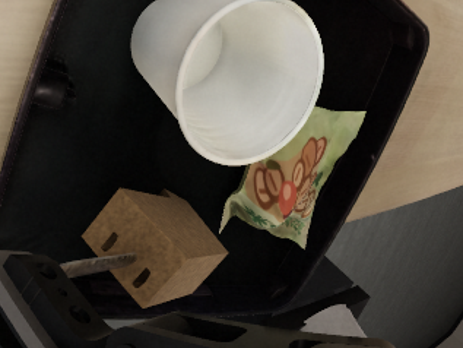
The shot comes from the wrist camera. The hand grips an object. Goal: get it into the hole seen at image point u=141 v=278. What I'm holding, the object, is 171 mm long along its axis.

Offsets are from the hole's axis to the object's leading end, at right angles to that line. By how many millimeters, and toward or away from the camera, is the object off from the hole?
2 mm away from the camera.

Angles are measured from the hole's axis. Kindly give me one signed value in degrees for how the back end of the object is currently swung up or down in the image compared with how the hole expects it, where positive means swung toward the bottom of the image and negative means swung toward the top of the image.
+3.4°

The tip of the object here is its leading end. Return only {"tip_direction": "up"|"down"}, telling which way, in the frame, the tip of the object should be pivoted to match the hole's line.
{"tip_direction": "down"}

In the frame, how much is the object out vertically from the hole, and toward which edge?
10 mm, toward the top edge

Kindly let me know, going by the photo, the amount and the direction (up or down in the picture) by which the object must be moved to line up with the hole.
Down, 10 mm

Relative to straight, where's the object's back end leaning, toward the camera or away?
It's leaning toward the camera.

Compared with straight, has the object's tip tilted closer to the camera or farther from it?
Farther from the camera.

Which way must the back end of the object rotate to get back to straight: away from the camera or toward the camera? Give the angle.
Away from the camera, 2.2°
